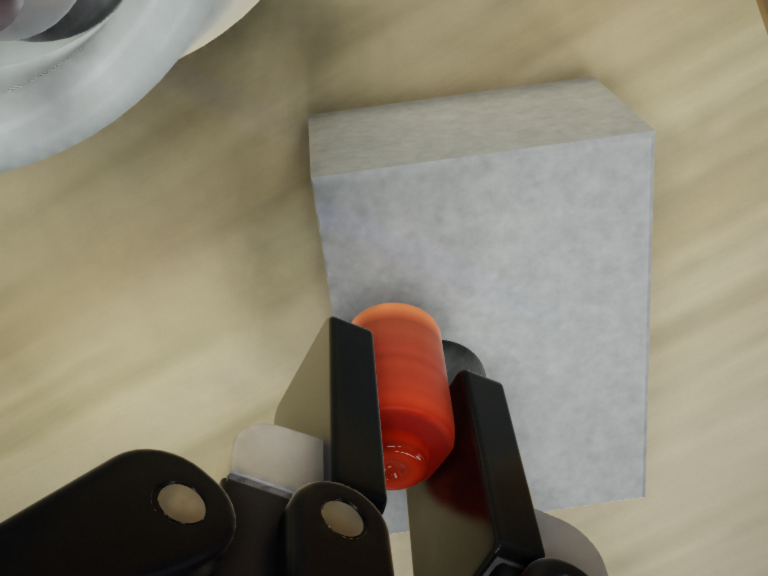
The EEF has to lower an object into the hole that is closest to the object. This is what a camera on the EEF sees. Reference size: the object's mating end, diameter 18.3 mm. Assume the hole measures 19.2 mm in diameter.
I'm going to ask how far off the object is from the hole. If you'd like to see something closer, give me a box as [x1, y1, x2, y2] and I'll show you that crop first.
[280, 140, 660, 520]
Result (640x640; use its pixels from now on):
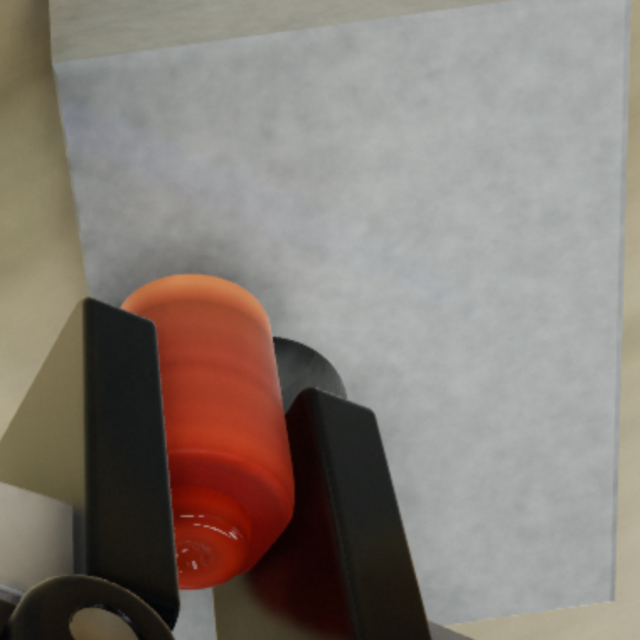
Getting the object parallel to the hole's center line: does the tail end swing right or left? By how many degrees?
Right, 8.5°
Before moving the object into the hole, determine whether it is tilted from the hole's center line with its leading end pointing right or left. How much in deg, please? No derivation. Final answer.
Right, 8.5°
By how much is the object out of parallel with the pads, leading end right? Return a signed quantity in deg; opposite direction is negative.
-0.9
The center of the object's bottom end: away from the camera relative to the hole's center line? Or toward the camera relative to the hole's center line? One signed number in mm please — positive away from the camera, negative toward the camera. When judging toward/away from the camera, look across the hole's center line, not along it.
-13
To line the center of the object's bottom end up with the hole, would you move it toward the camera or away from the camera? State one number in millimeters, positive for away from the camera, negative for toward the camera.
13
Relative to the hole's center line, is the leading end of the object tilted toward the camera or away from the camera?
Toward
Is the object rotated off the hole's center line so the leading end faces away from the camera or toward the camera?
Toward
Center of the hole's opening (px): [257, 415]
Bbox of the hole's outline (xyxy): [165, 336, 348, 490]
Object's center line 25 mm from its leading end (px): [188, 528]
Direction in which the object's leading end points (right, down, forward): [0.02, -0.65, 0.76]
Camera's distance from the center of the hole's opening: 16.3 cm
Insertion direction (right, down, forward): [-0.09, -0.46, 0.88]
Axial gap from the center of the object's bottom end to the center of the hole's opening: 2 mm
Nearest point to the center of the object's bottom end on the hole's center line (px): [259, 427]
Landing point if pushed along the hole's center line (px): [189, 319]
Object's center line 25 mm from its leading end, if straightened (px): [220, 478]
